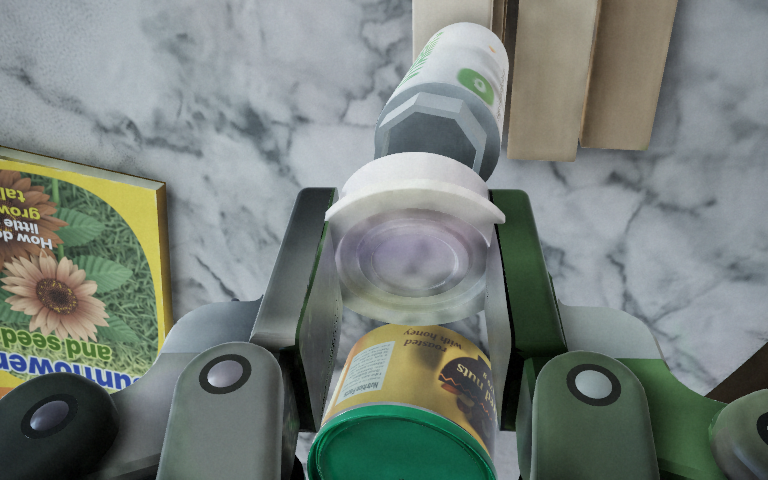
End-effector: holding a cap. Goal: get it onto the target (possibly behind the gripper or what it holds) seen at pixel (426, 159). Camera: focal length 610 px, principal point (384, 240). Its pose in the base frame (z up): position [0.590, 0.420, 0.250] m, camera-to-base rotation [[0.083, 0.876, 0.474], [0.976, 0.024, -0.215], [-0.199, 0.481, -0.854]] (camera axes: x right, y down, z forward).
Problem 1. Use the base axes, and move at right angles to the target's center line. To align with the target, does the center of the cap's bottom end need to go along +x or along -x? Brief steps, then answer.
Move right ≈ -1.5 mm, along [0.37, 0.93, 0.00]
Move farther from the camera ≈ -2.7 mm, along [0.93, -0.37, 0.00]
x: -1.5 × 0.37 + -2.7 × 0.93 = -3.1 mm
Answer: -x

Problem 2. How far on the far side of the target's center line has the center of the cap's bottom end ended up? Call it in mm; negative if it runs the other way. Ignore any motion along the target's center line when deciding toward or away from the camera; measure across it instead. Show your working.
Leading end at (415, 212), target at (426, 159)
Gap along the axis ≈ 18.4 mm
Pushed straight on, it lands at (429, 173)
Its miss has a component of 12.3 px farther from the camera
Scale that way ≈ 4.46 px/mm
Offset = 12.3 / 4.46 = 2.8 mm
Answer: 2.8

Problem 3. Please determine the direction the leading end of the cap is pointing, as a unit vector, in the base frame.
[-0.30, -0.11, -0.95]

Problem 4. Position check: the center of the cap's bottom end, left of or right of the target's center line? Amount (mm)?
right, 1.5 mm

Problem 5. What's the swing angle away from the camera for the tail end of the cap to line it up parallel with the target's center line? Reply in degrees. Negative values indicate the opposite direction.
-14

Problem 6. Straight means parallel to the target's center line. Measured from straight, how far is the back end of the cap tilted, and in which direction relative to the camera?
14°, away from the camera

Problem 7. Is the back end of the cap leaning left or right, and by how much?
Right, 12°

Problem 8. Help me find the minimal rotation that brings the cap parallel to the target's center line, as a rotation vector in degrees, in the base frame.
[6, -17, 0]

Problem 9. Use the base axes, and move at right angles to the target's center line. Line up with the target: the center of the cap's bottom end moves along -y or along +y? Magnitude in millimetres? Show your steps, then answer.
Move right ≈ -1.5 mm, along [0.37, 0.93, 0.00]
Move farther from the camera ≈ -2.7 mm, along [0.93, -0.37, 0.00]
y: -1.5 × 0.93 + -2.7 × -0.37 = -0.4 mm
Answer: -y, 0.4 mm

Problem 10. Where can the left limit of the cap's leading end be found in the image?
(338, 196)

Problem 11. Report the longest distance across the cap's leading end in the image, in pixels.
156 px

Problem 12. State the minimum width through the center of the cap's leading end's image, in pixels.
114 px

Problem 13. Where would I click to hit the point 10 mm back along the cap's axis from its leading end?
(414, 252)

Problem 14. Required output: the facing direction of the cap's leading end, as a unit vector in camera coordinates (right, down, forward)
[0.06, -0.72, 0.69]

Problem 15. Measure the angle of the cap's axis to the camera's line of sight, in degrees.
43°
